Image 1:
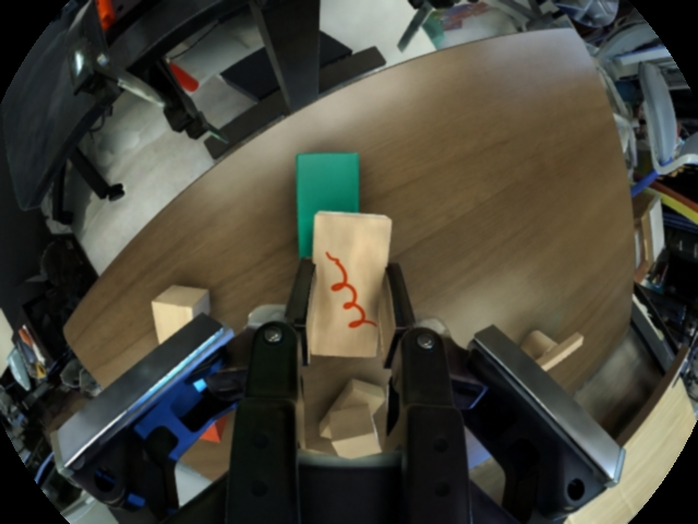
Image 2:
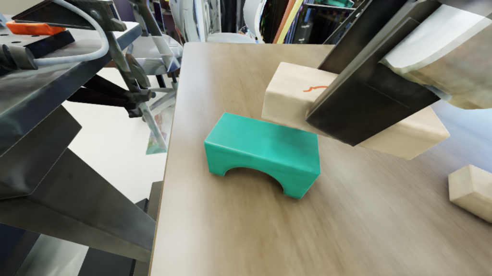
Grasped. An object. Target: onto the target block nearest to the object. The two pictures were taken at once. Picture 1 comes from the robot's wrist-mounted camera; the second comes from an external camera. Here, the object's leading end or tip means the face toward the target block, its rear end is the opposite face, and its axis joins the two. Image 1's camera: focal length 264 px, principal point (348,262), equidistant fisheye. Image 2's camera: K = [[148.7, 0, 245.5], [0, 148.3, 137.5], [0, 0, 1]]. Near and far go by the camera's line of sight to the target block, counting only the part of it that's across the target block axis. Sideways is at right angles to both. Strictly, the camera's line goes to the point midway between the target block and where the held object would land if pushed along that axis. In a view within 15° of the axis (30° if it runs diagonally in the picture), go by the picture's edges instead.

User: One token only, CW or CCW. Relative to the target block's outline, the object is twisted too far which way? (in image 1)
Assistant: CW

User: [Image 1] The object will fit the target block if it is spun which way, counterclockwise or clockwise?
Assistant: counterclockwise

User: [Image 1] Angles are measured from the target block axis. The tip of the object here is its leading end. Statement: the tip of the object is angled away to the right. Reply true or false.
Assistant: true

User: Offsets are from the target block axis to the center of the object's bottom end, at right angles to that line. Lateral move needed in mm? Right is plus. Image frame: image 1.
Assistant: -7.1 mm

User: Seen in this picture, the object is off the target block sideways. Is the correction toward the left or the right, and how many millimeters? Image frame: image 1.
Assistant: Toward the left, 7.1 mm

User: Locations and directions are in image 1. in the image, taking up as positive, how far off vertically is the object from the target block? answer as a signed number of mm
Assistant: -27.8 mm

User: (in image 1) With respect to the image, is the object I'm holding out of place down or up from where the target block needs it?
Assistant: down

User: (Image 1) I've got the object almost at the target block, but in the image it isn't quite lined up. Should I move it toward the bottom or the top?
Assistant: top
